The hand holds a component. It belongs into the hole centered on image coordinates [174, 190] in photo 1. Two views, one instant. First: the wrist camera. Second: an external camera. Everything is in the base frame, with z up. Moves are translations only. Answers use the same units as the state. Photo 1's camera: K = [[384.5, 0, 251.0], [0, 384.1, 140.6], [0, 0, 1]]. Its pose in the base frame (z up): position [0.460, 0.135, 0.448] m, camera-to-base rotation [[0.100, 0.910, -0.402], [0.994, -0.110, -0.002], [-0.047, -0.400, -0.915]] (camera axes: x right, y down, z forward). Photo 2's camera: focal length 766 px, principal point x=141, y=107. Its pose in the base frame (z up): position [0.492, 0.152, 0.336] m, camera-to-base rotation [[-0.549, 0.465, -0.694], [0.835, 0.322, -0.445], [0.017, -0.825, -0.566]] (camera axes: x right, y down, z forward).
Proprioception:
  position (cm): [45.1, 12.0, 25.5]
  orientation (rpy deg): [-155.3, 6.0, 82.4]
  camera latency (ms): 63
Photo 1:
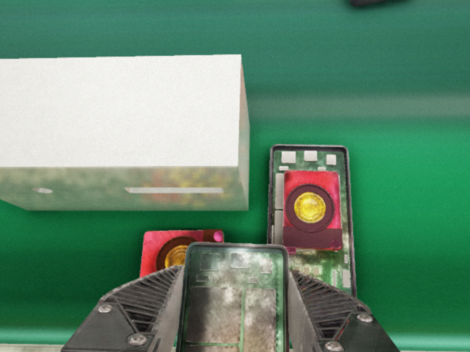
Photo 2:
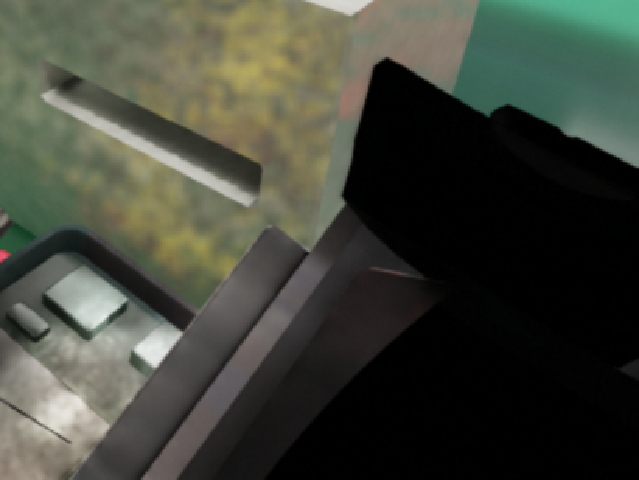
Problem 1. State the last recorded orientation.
[-155.3, 6.0, 82.4]
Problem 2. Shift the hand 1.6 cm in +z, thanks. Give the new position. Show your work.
Now at [45.1, 12.0, 25.5]
Move by [0.0, 0.0, 1.6]
x: 45.1 + 0.0 = 45.1
y: 12.0 + 0.0 = 12.0
z: 25.5 + 1.6 = 27.1
Answer: [45.1, 12.0, 27.1]
